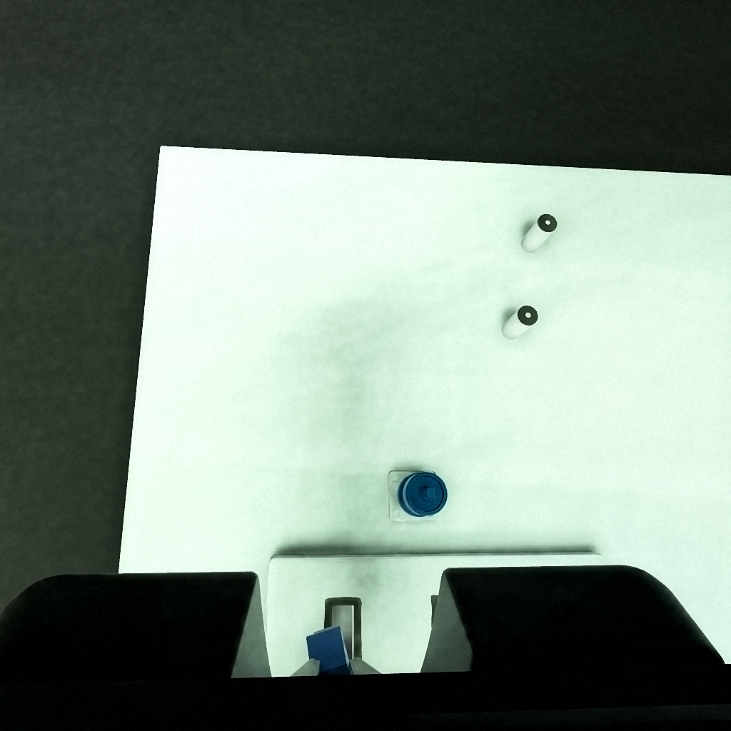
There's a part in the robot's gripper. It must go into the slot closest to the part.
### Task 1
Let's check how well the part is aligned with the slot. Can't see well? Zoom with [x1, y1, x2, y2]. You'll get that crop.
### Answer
[240, 551, 420, 731]
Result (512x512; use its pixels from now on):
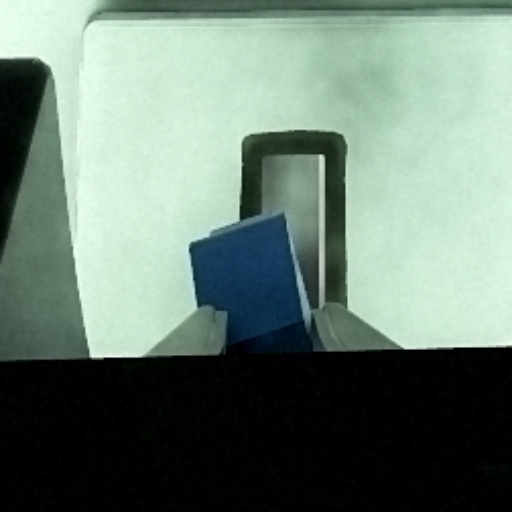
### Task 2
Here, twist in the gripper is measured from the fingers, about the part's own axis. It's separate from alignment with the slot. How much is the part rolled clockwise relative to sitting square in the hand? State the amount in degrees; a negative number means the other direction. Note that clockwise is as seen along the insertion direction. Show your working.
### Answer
Across its leading end, its midline runs from (233, 325) to (296, 304)
Square in the fingers, that would run from (232, 316) to (297, 314)
So it's rolled about 16° counterclockwise
=> -16
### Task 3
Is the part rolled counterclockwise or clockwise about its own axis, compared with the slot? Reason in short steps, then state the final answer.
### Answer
Across its leading end, its midline runs from (233, 325) to (296, 304)
Matched to the slot, that would run from (232, 315) to (297, 314)
So it's rolled about 16° counterclockwise
=> Counterclockwise
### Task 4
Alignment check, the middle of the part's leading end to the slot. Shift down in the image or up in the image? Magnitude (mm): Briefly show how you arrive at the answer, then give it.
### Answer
Leading end at (265, 315), slot at (293, 245)
Gap along the axis ≈ 20.1 mm
Pushed straight in, it lands at (258, 268)
Its miss has a component of 22.2 px down in the image
Scale that way ≈ 9.55 px/mm
Offset = 22.2 / 9.55 = 2.3 mm
=> Up, 2.3 mm
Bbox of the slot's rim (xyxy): [259, 154, 326, 340]
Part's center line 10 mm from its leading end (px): (266, 343)
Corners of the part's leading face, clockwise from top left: (210, 231), (271, 210), (321, 400), (258, 422)
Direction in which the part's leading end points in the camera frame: [-0.07, 0.24, 0.97]
